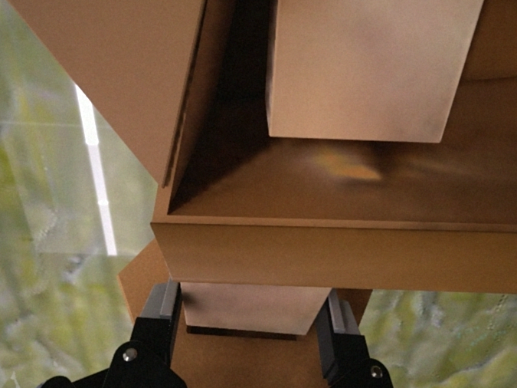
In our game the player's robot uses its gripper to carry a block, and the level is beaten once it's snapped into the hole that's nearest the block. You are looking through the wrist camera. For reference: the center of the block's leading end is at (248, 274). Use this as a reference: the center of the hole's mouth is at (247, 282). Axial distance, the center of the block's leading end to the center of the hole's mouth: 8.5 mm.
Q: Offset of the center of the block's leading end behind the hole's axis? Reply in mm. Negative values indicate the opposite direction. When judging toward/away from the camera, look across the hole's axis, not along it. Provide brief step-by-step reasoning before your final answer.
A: Leading end at (248, 274), hole at (247, 282)
Gap along the axis ≈ 8.5 mm
Pushed straight in, it lands at (247, 282)
Its miss has a component of 0.2 px toward the viewer
Scale that way ≈ 1.66 px/mm
Offset = 0.2 / 1.66 = 0.1 mm
So: -0.1
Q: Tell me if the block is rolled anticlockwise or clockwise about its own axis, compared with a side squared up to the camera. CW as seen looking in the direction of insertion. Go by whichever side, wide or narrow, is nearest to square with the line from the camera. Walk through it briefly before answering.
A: Across its leading end, its midline runs from (194, 270) to (302, 278)
Square to the camera, that would run from (196, 263) to (302, 285)
So it's rolled about 9° anticlockwise
So: anticlockwise
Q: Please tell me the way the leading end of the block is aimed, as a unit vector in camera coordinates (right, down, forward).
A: [-0.11, 0.63, 0.77]
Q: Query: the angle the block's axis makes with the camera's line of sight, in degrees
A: 27
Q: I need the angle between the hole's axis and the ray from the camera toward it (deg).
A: 29
